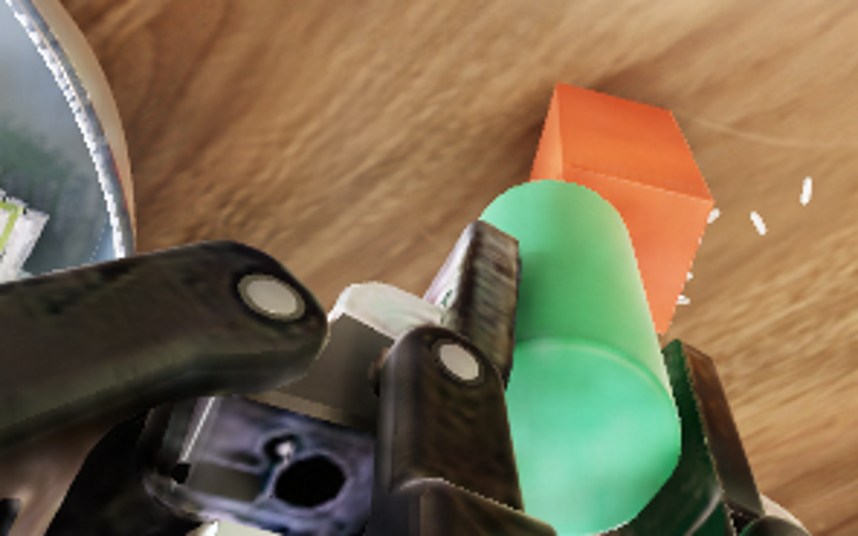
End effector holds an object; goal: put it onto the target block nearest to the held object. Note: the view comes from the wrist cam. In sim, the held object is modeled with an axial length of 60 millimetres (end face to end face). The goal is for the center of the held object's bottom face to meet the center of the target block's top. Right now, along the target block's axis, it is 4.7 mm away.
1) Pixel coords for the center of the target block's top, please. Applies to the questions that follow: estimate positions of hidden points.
(616, 252)
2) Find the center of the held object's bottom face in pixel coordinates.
(550, 252)
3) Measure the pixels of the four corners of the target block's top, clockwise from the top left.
(562, 161), (717, 201), (666, 336), (520, 300)
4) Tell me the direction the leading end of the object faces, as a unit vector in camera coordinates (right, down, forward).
[0.07, -0.37, 0.93]
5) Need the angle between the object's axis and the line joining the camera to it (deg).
24
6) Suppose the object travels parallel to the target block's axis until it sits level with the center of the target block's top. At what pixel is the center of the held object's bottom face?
(550, 242)
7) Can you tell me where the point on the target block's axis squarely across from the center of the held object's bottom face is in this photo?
(618, 262)
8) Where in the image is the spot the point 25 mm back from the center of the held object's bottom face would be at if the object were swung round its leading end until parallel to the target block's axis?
(552, 318)
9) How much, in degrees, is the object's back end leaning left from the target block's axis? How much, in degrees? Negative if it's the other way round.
0
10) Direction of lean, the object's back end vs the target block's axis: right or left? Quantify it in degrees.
0°
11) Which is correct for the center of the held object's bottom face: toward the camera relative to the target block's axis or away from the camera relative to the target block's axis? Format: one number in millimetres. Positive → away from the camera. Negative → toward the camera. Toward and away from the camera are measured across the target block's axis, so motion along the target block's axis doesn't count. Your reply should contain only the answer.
-3.3
